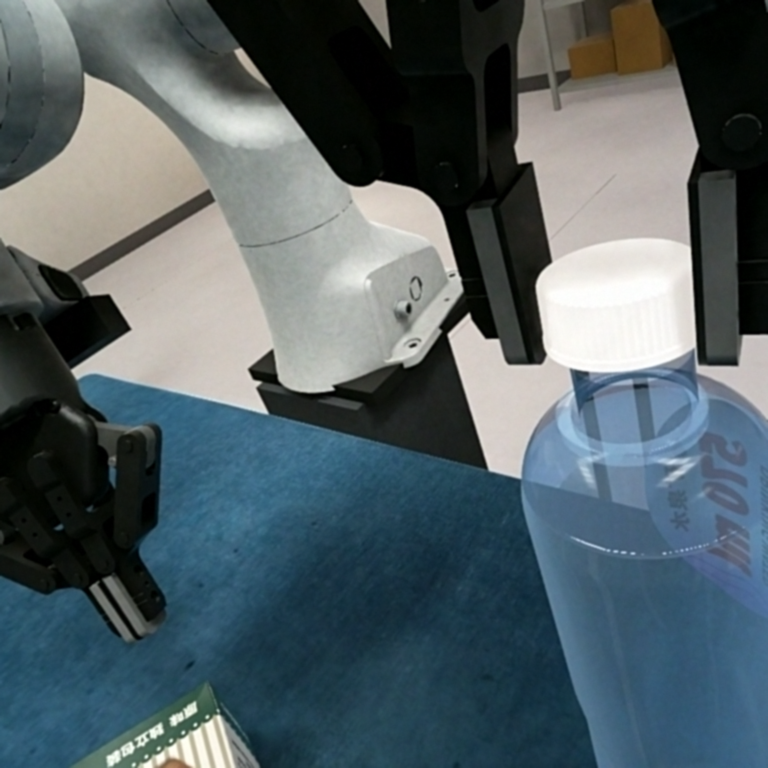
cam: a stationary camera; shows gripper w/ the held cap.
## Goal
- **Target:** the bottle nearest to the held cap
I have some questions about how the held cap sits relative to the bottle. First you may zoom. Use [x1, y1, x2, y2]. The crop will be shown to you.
[450, 240, 730, 520]
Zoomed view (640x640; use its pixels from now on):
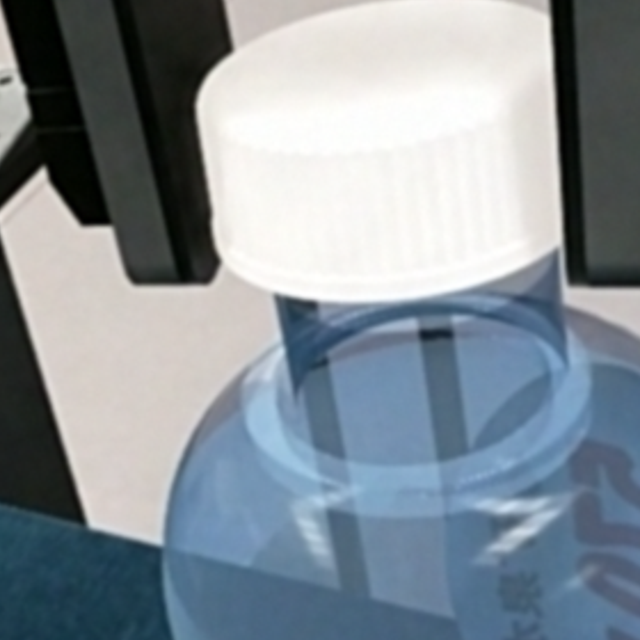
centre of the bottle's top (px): (408, 378)
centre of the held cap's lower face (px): (394, 213)
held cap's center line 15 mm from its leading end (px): (375, 59)
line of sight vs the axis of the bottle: 52°
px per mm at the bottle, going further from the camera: 6.4
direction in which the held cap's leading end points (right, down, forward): [0.27, 0.85, 0.45]
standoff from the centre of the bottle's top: 17.4 mm
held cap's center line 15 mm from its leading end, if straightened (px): (372, 66)
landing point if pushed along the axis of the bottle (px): (416, 365)
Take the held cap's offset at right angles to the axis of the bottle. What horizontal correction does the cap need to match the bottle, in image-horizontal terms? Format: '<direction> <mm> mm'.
left 0.9 mm
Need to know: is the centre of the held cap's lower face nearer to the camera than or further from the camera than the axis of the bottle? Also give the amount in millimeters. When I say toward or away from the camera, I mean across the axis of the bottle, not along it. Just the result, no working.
further, 1.9 mm
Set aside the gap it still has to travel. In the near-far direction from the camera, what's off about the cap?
It's too far from the camera.
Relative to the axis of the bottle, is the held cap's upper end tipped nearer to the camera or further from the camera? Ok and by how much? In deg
further, 5°
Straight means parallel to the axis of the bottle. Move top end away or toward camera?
toward
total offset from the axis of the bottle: 2.1 mm
